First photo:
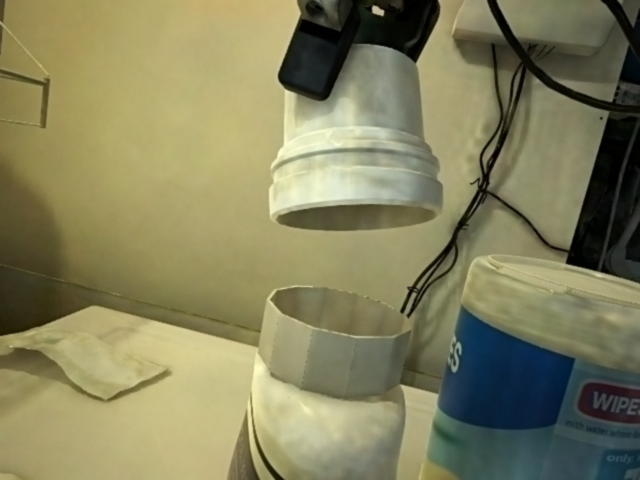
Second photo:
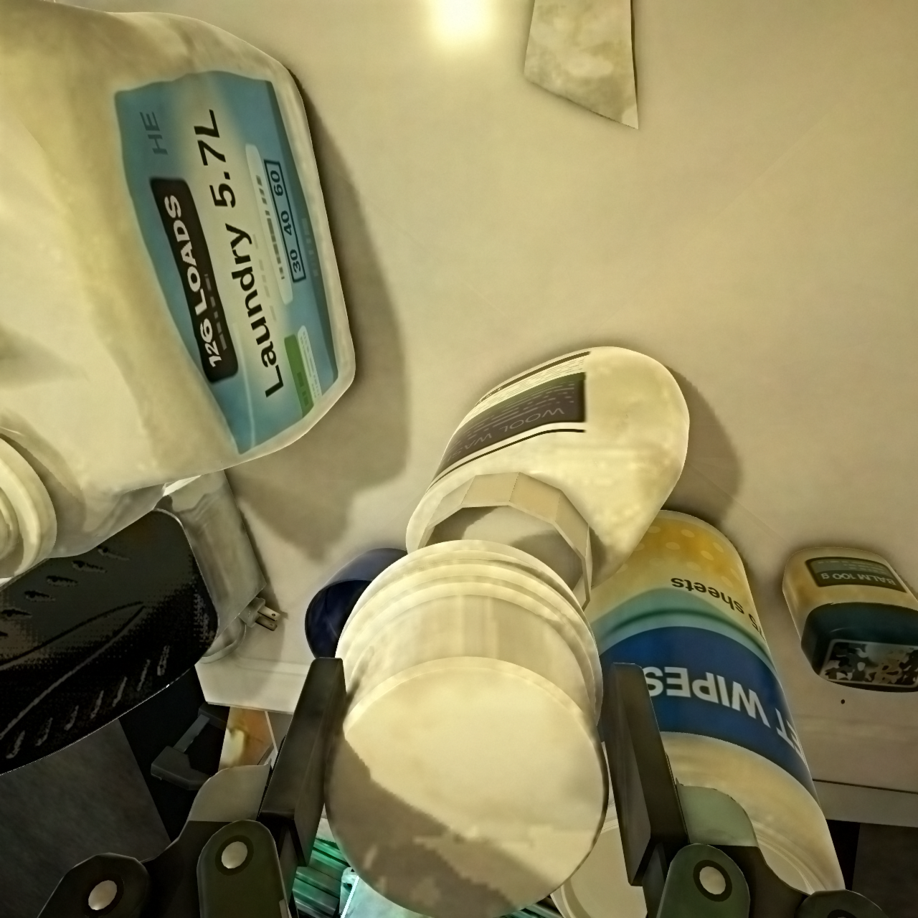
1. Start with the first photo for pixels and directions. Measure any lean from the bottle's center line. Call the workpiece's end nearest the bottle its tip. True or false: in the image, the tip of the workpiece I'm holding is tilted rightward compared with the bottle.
True

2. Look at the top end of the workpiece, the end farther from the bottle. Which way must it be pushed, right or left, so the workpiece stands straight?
Right

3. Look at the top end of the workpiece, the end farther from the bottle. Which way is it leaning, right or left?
Left

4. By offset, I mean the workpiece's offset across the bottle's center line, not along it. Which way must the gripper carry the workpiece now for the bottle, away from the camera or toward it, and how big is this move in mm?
Away from the camera, 2.5 mm.

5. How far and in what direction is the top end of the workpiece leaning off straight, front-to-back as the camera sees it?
15° away from the camera

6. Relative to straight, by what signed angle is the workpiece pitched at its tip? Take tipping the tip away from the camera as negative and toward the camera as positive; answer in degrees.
+15°

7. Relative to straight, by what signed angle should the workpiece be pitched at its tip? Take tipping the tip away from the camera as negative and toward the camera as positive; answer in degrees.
-15°

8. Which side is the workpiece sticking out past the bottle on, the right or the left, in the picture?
left
